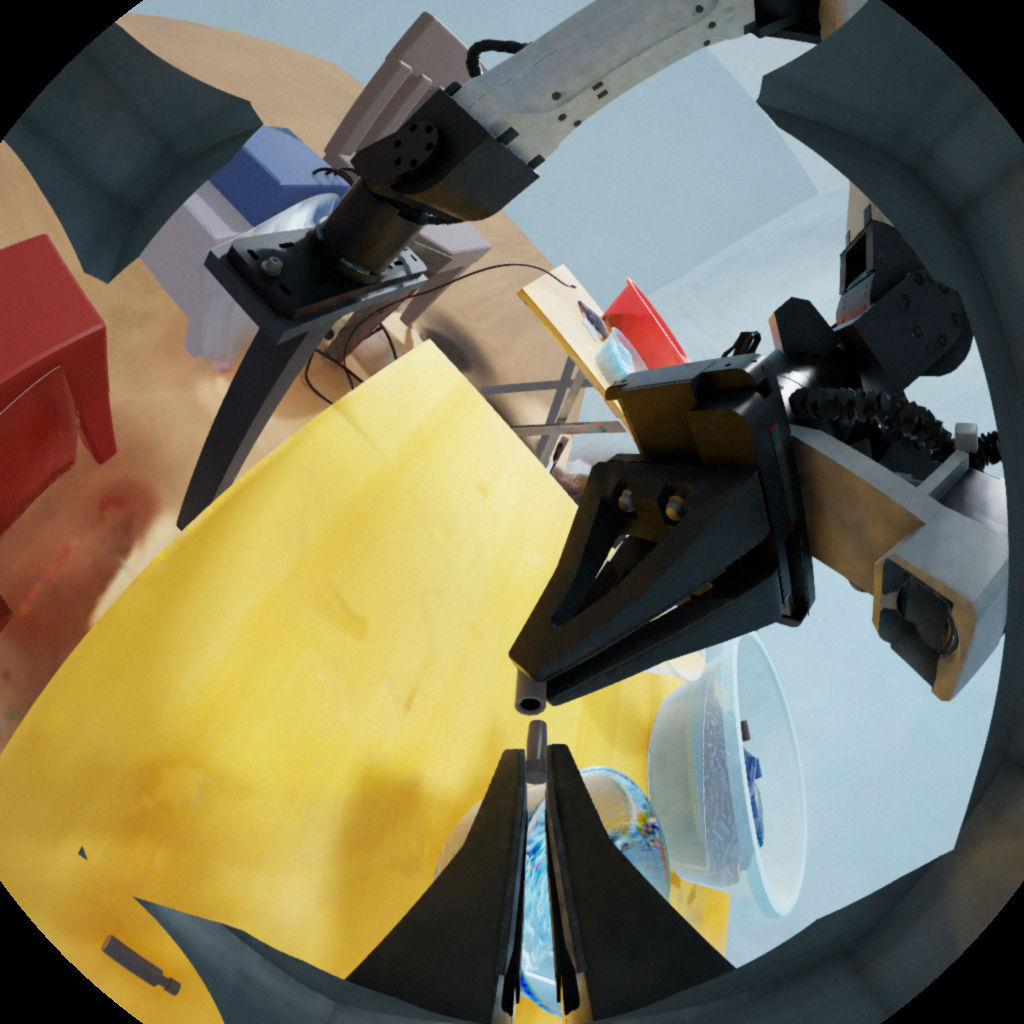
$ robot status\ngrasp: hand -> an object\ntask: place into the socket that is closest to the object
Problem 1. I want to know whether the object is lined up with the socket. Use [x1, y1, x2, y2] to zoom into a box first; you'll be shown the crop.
[460, 650, 600, 790]
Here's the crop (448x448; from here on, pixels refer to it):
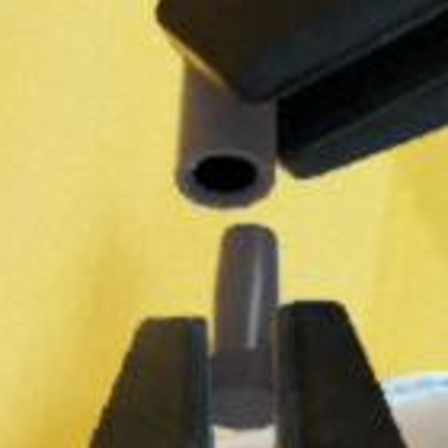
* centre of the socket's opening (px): [225, 179]
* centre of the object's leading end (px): [248, 239]
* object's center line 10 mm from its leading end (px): [244, 342]
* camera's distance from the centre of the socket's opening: 12.0 cm
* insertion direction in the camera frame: [0.08, -0.41, 0.91]
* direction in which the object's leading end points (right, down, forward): [0.07, -0.42, 0.90]
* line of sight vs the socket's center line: 50°
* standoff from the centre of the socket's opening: 8 mm
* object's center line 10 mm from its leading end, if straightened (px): [243, 342]
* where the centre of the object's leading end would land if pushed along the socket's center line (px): [252, 163]

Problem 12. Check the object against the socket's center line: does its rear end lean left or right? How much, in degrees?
0°

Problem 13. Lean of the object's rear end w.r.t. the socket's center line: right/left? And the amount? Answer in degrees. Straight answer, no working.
0°

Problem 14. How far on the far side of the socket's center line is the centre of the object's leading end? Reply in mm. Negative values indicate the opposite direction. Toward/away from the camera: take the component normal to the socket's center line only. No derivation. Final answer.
-2

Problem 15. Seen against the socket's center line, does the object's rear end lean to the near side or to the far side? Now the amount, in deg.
1° to the far side

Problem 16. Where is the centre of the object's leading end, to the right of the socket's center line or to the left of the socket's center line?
right

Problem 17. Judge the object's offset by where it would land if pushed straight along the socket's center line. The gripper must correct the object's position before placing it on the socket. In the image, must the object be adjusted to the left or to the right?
To the left
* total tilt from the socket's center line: 1°
